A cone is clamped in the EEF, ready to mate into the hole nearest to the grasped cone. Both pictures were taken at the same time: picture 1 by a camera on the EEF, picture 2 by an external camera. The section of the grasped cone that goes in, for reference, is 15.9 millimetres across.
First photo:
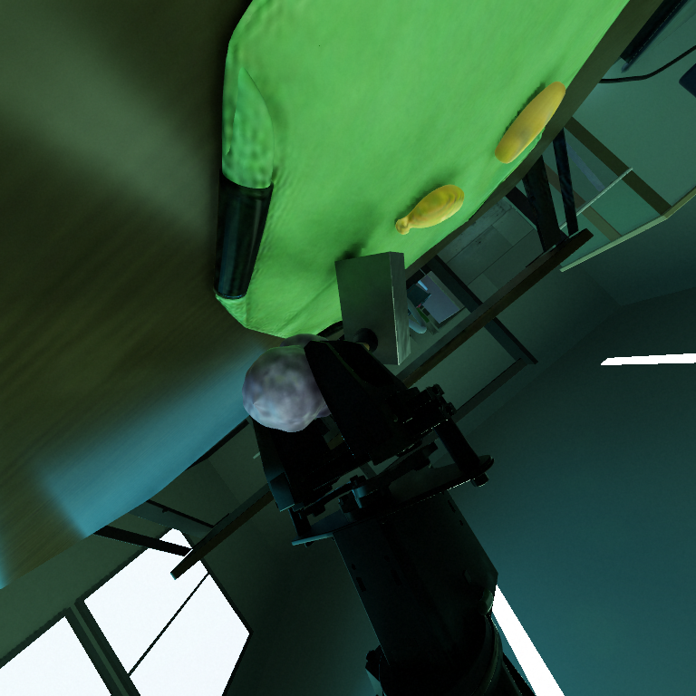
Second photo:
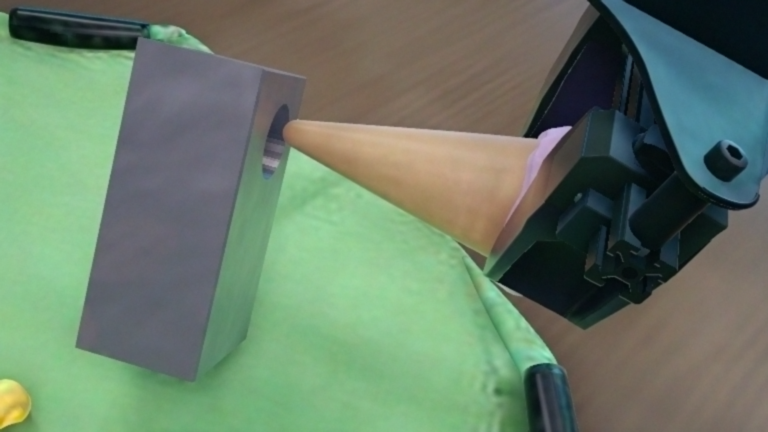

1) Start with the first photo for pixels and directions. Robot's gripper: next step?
Tilt the cone's rear end 2 deg right and 2 deg down in the image, pivoting on its leading end. Shift the cone 2 mm left and 3 mm up in the image. Then guide it straight in.
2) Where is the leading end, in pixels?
(366, 346)
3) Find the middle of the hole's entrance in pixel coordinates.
(365, 341)
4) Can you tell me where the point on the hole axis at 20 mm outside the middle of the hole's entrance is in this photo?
(351, 349)
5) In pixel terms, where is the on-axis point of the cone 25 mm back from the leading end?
(347, 356)
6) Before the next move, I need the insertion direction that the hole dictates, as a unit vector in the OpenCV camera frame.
[0.47, -0.27, 0.84]
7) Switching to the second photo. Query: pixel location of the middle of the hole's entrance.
(276, 142)
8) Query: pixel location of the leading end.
(283, 129)
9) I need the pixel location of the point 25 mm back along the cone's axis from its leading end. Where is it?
(386, 161)
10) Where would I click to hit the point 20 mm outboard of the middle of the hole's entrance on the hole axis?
(358, 163)
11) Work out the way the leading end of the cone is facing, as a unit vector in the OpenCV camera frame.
[-0.95, -0.30, 0.07]
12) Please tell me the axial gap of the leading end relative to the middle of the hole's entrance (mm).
1
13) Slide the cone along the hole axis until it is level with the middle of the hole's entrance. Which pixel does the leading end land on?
(277, 128)
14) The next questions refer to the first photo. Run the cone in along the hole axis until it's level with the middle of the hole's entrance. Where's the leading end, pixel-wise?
(367, 346)
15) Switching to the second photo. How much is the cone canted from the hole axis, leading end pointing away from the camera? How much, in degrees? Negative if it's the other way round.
-2
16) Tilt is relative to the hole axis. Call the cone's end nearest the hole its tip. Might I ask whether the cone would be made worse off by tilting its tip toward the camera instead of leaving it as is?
Yes
